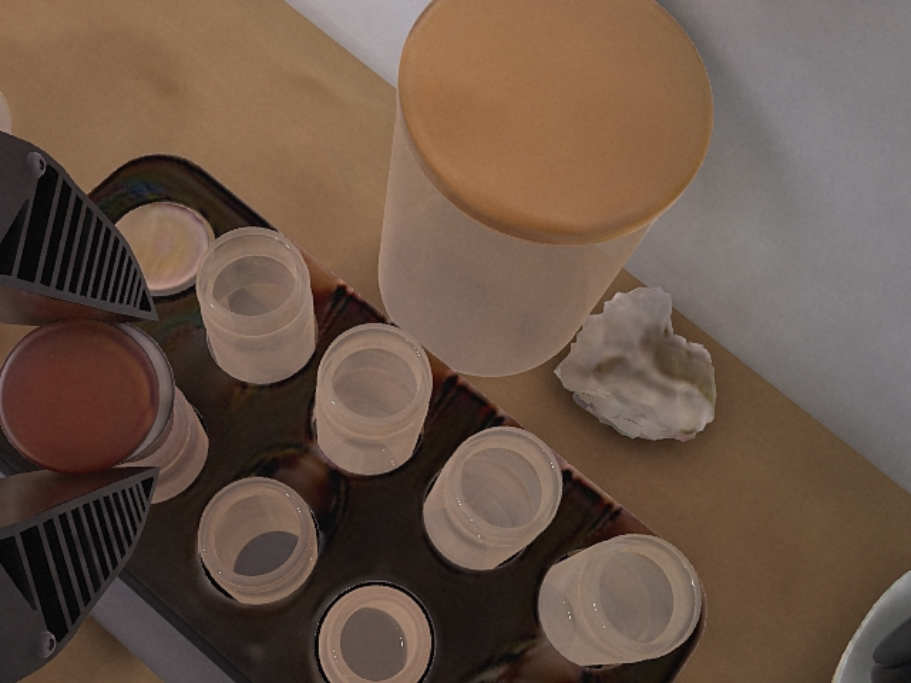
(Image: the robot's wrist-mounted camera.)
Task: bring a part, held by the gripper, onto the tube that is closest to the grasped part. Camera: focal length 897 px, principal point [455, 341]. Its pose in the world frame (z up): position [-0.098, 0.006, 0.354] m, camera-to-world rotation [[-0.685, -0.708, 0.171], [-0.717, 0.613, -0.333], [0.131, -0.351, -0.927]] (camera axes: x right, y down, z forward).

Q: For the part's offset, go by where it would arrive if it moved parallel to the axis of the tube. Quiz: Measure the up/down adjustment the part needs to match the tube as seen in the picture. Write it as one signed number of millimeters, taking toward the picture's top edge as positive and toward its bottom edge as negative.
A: +3.1 mm

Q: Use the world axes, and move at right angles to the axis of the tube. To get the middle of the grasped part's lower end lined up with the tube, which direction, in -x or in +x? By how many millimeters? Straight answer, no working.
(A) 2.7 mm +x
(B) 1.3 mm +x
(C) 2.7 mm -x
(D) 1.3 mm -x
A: A

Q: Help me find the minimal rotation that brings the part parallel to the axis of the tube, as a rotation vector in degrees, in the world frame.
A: [13, 15, 0]

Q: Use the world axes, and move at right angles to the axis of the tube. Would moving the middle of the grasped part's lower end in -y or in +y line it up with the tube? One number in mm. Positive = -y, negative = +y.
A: +1.7

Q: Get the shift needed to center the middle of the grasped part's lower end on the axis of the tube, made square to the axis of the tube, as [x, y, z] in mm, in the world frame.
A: [2.7, -1.7, 0.0]

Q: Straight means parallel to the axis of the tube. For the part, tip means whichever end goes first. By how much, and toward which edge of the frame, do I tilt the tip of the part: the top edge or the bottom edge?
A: 20° toward the bottom edge

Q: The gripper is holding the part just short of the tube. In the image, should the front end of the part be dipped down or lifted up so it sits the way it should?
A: down

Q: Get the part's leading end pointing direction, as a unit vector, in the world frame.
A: [0.26, -0.22, -0.94]
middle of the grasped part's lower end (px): [97, 392]
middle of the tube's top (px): [126, 417]
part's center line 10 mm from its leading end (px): [84, 394]
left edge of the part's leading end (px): [16, 389]
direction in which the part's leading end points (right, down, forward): [-0.14, 0.01, 0.99]
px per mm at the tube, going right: 4.4
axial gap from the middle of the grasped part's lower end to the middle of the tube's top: 30.1 mm
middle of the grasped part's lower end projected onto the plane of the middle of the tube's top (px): [127, 430]
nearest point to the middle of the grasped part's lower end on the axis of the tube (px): [96, 378]
